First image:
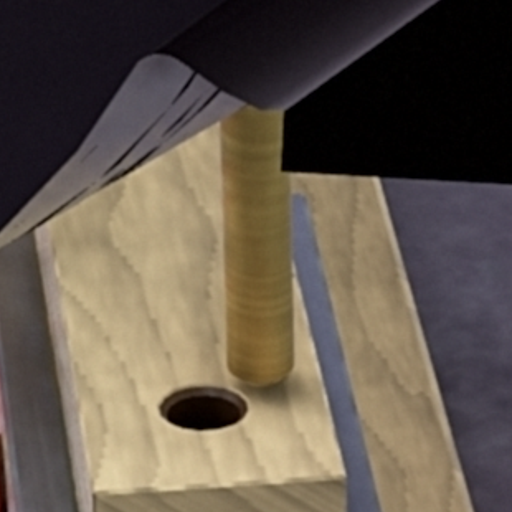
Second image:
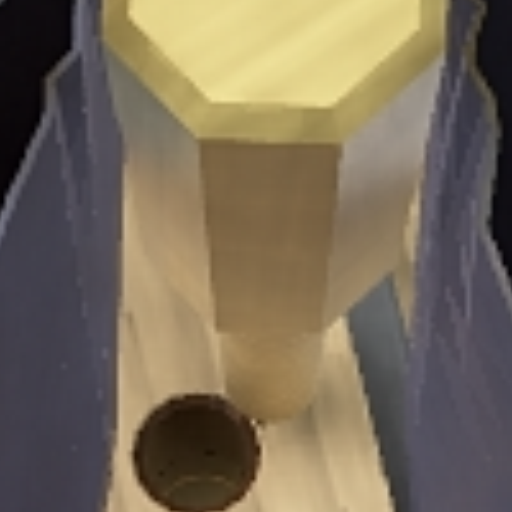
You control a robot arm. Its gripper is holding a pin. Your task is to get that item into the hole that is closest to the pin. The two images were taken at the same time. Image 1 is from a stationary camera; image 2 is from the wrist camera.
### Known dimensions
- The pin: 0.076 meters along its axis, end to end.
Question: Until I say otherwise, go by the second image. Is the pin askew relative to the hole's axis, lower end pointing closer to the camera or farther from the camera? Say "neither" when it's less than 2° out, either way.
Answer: Farther
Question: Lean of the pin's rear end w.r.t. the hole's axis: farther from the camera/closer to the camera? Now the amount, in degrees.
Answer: 6° closer
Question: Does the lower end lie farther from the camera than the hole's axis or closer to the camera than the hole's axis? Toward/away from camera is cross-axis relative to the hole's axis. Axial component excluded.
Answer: Farther
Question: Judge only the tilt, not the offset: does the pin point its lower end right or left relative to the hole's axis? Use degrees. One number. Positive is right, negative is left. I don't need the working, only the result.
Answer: 0
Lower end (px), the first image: (260, 375)
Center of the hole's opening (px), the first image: (203, 406)
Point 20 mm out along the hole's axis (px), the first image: (200, 206)
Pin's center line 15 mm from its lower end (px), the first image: (257, 236)
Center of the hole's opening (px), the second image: (197, 453)
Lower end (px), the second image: (271, 378)
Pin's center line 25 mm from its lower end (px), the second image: (272, 292)
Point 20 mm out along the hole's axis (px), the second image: (188, 359)
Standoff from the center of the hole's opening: 0.8 mm
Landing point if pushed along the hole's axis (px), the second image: (271, 381)
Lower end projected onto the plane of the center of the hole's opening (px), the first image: (260, 383)
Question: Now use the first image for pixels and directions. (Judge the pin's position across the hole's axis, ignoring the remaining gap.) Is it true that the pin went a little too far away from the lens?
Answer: Yes
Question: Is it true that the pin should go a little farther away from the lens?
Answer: No
